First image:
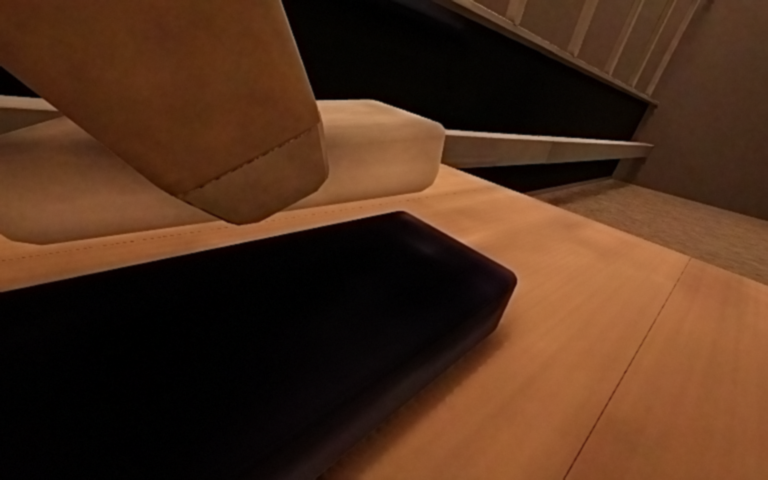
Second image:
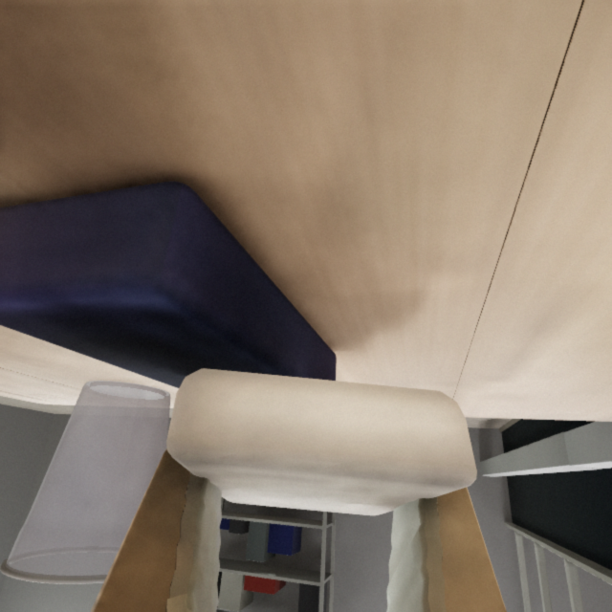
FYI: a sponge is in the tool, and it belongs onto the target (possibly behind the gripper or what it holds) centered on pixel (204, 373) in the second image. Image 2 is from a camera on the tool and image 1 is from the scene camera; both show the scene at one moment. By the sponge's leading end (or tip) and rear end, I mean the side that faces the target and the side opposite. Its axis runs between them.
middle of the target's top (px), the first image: (301, 287)
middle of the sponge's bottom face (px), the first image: (266, 180)
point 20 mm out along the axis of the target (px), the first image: (302, 216)
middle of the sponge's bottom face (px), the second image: (311, 426)
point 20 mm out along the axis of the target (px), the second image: (195, 434)
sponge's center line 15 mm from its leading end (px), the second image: (307, 477)
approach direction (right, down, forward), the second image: [0.06, -0.92, 0.39]
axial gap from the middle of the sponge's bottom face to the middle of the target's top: 15.7 mm
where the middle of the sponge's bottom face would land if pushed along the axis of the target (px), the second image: (313, 377)
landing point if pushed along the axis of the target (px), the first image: (268, 223)
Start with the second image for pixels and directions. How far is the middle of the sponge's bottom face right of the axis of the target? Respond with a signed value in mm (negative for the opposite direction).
36.6
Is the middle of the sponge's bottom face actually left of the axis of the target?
no
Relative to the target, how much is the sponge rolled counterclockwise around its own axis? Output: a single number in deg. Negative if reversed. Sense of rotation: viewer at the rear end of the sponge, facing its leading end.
-20
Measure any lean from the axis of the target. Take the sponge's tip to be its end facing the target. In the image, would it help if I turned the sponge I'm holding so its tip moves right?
No
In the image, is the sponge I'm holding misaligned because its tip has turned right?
Yes
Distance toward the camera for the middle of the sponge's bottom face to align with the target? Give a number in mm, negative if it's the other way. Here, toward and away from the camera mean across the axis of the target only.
-10.3
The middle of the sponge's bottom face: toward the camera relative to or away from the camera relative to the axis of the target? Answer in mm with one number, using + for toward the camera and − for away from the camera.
10.3
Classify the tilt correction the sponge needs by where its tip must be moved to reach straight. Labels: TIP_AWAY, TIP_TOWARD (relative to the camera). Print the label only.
TIP_TOWARD
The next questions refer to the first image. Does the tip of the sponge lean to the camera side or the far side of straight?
It leans to the far side, by 2°.
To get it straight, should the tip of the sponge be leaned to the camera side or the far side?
Lean it 2° to the camera side.
